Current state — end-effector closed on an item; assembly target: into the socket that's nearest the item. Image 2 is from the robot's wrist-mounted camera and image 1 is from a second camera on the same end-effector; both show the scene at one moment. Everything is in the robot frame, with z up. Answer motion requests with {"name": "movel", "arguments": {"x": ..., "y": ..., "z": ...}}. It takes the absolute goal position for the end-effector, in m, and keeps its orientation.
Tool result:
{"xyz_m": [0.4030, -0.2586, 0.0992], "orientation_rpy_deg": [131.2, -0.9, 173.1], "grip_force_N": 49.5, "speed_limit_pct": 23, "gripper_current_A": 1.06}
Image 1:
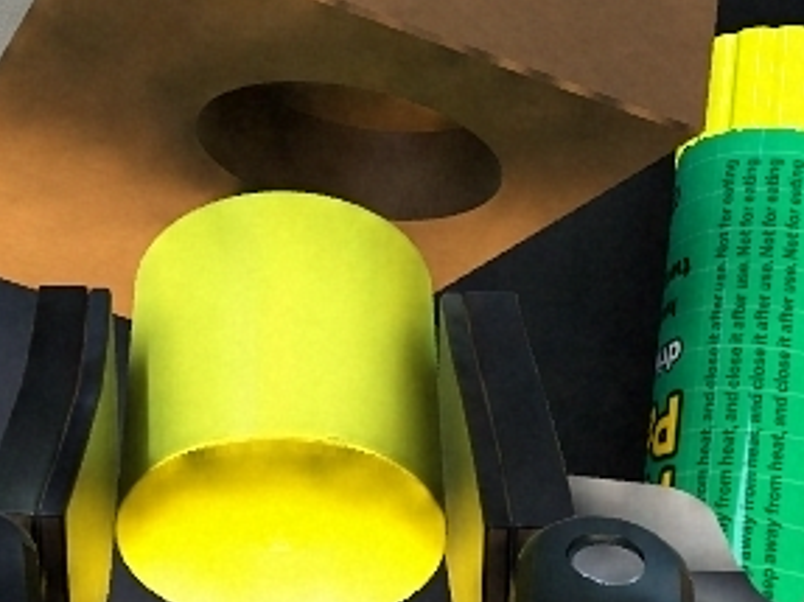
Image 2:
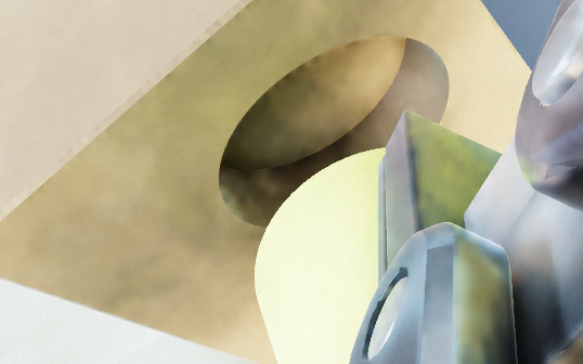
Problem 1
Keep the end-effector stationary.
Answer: {"name": "movel", "arguments": {"x": 0.4030, "y": -0.2586, "z": 0.0992}}
